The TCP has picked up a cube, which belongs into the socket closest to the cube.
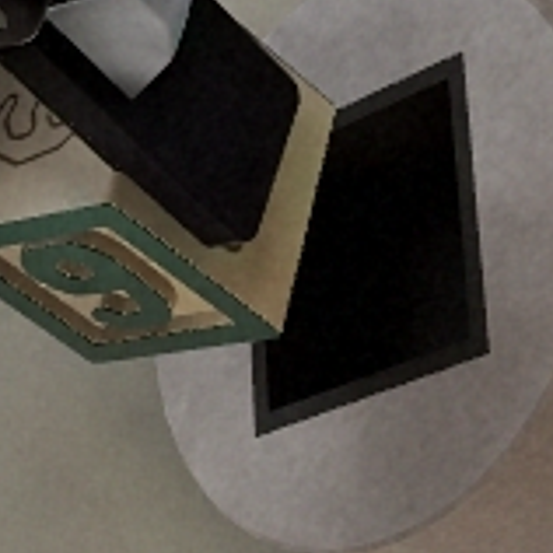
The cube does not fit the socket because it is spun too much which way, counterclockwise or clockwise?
clockwise

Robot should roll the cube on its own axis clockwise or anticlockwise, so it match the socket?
anticlockwise

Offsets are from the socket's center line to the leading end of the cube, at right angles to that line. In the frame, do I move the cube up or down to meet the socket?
up

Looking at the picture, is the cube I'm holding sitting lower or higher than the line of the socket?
lower

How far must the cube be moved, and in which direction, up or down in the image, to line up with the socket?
4.5 mm up

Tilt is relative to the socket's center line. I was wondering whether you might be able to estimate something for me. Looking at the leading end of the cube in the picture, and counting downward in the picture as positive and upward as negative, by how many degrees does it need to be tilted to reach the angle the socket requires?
-15°
